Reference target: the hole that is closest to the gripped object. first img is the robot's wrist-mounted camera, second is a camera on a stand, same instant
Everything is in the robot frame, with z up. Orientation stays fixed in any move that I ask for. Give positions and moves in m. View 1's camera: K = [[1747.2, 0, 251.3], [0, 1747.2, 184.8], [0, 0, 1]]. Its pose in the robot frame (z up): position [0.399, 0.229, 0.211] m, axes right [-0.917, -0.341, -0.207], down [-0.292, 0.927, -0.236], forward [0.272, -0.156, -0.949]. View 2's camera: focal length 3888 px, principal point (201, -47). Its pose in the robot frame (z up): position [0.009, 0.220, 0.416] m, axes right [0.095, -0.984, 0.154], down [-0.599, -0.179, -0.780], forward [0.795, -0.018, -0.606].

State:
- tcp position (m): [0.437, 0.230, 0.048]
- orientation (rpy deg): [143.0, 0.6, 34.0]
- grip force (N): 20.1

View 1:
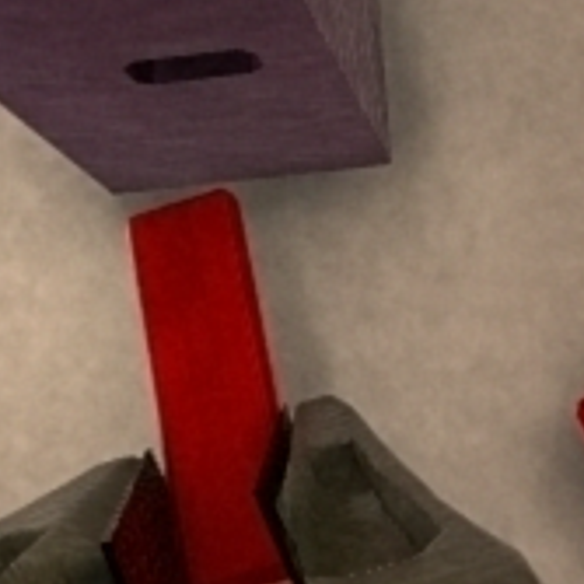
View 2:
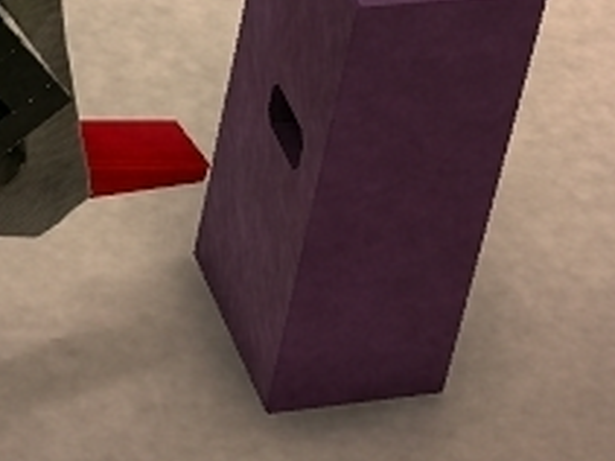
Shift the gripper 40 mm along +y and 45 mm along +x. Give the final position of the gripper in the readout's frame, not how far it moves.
[0.482, 0.270, 0.048]
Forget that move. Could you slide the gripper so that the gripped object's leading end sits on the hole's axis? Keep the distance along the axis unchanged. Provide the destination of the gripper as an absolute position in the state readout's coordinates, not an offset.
[0.434, 0.229, 0.054]
